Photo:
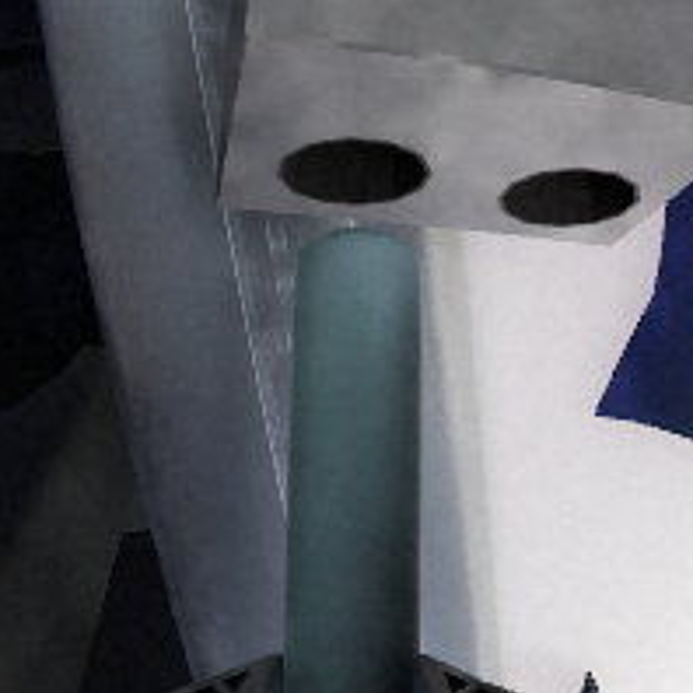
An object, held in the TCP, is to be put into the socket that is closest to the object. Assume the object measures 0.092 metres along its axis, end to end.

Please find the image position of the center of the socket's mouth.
[354, 173]
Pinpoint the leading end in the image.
[359, 242]
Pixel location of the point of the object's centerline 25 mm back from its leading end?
[354, 417]
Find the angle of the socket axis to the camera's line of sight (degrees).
64
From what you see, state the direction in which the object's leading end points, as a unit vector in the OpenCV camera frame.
[0.02, -0.97, 0.23]
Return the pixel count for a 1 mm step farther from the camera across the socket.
3.2
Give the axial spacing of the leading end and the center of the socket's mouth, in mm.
8.4
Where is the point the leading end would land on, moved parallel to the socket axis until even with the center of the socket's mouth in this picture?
[359, 188]
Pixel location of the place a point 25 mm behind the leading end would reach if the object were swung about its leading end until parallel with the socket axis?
[357, 417]
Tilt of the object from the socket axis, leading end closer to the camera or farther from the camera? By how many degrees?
0°
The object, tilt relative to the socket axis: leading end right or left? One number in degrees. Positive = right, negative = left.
1
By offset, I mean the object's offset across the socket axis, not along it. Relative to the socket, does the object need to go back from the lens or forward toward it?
Forward toward the lens, 4.8 mm.
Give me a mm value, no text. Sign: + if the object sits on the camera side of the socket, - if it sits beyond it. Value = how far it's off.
-4.8
